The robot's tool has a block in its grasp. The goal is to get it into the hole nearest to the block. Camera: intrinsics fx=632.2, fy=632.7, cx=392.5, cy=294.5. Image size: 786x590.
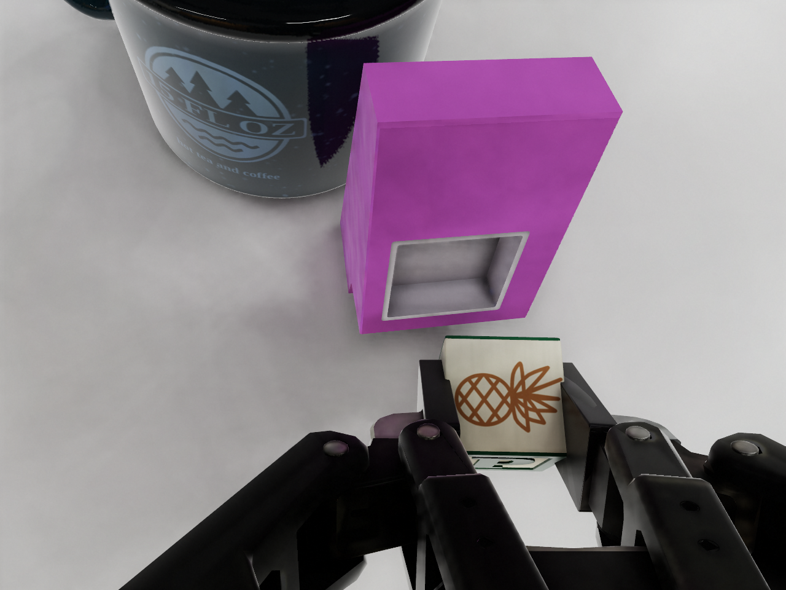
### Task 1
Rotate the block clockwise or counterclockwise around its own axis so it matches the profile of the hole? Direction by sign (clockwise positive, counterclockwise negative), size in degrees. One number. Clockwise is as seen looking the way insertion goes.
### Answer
5
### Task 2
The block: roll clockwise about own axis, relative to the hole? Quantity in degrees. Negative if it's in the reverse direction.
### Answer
-5
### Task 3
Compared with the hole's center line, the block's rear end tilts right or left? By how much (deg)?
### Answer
Left, 13 degrees
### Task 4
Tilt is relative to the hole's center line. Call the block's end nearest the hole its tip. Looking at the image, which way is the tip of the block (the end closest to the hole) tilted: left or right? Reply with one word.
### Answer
right
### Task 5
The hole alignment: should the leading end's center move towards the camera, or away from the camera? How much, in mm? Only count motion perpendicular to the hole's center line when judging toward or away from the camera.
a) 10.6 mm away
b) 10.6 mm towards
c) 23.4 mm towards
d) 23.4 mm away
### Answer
b
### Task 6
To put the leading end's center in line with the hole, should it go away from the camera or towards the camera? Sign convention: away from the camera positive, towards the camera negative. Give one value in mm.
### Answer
-10.6
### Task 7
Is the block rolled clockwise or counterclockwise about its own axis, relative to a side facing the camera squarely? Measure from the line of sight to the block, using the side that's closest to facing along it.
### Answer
Clockwise
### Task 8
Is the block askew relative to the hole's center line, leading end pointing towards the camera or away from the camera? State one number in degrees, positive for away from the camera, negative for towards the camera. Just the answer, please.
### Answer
-9
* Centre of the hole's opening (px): (450, 279)
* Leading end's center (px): (493, 353)
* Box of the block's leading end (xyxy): [436, 334, 561, 368]
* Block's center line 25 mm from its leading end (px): (497, 445)
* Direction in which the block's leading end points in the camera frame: [0.02, -0.93, 0.38]
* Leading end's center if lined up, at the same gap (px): (468, 341)
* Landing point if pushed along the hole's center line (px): (475, 293)
